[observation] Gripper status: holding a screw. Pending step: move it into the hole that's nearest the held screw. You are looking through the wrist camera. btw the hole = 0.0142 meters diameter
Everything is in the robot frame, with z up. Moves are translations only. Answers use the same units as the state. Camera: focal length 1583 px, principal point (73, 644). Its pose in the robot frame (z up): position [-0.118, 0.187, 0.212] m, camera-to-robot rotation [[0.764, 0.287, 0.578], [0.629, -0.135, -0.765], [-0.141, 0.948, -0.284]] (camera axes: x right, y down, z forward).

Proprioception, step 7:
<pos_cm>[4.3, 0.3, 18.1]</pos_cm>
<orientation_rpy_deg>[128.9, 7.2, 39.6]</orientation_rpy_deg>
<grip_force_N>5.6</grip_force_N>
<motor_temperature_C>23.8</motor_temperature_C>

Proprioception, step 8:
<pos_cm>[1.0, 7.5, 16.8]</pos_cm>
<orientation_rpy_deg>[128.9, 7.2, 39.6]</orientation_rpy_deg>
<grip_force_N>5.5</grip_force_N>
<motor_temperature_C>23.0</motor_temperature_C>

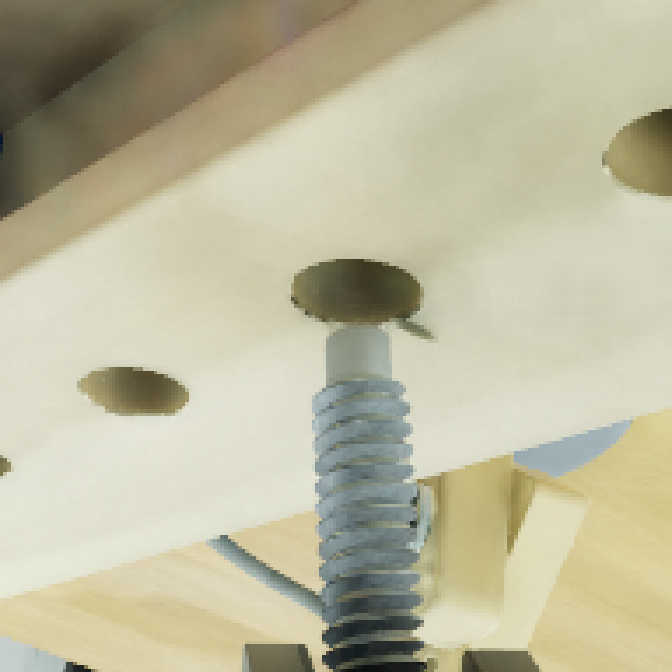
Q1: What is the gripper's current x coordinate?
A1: 1.0 cm
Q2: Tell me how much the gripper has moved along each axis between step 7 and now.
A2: [-3.3, 7.2, -1.3]
